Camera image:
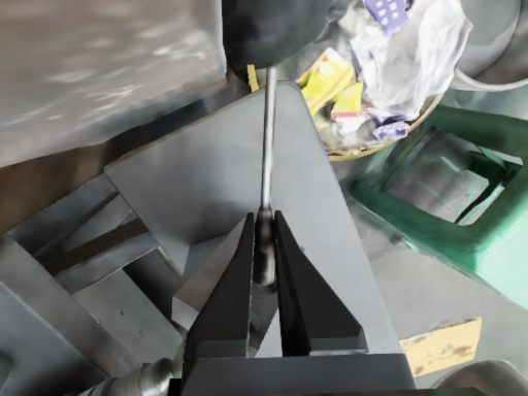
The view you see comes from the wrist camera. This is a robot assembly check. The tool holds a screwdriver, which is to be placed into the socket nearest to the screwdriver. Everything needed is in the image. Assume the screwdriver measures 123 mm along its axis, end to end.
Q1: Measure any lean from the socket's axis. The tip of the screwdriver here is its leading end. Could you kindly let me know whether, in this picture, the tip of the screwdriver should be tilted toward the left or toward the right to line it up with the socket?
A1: The tip should be tilted toward the left.
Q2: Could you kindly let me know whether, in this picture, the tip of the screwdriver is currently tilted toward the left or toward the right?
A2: The tip is tilted toward the right.
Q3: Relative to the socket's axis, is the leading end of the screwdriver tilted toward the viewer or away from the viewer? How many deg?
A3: 17° toward
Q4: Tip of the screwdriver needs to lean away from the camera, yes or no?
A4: Yes
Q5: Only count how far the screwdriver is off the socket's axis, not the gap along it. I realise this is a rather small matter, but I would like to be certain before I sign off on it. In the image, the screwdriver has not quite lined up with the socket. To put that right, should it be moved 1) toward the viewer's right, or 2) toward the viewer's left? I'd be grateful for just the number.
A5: 1
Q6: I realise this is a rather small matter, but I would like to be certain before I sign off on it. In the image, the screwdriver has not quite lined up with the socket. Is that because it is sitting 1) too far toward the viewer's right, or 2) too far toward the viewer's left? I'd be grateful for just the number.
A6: 2
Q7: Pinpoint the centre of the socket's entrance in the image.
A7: [267, 283]
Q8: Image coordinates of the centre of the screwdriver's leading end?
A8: [262, 279]
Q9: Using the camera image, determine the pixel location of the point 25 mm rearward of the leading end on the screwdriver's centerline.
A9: [264, 243]
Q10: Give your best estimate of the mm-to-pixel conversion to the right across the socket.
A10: 1.6
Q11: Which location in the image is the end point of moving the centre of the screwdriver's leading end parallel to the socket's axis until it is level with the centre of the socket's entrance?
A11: [260, 282]
